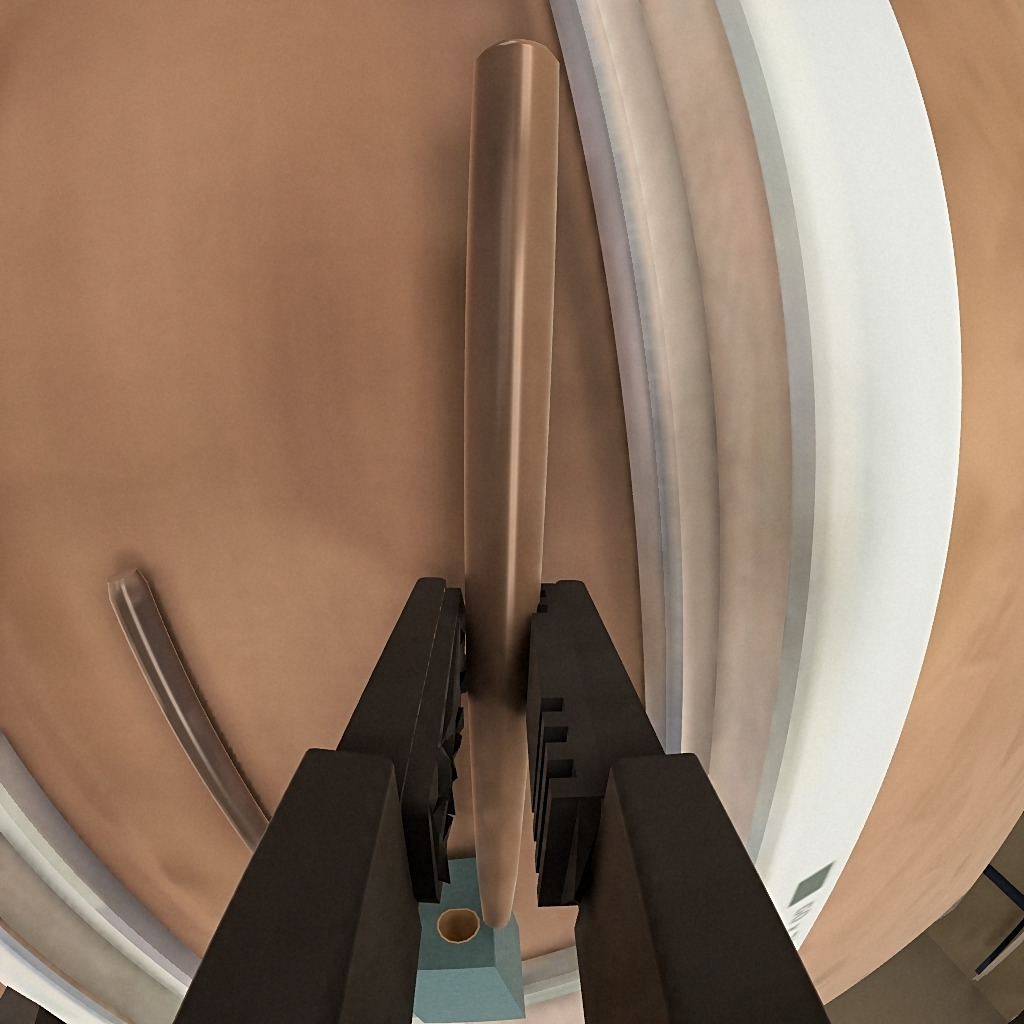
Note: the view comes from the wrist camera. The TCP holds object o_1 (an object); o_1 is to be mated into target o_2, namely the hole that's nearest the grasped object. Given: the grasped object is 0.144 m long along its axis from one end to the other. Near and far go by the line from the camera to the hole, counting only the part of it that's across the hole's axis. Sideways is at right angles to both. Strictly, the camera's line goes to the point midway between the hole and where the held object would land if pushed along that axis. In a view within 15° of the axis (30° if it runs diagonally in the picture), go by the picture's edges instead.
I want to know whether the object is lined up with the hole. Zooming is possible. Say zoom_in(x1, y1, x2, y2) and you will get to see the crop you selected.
zoom_in(390, 800, 590, 1000)
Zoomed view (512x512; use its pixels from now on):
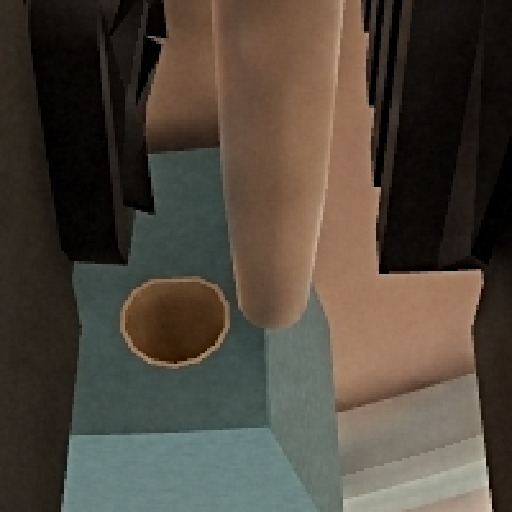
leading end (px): (272, 307)
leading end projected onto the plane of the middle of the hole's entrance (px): (279, 322)
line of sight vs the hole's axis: 30°

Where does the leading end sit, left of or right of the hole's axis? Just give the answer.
right

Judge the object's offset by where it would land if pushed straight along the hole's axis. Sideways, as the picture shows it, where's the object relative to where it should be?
Too far right
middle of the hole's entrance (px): (173, 319)
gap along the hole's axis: 3.0 mm

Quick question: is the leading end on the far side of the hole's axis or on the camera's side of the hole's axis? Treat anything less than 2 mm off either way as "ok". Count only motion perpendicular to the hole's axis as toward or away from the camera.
camera's side

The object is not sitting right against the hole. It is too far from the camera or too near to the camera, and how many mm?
Too near to the camera, by 4.4 mm.

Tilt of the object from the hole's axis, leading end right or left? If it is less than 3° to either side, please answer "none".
left
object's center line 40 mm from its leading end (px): (276, 25)
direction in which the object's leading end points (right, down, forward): [-0.03, 0.95, 0.32]
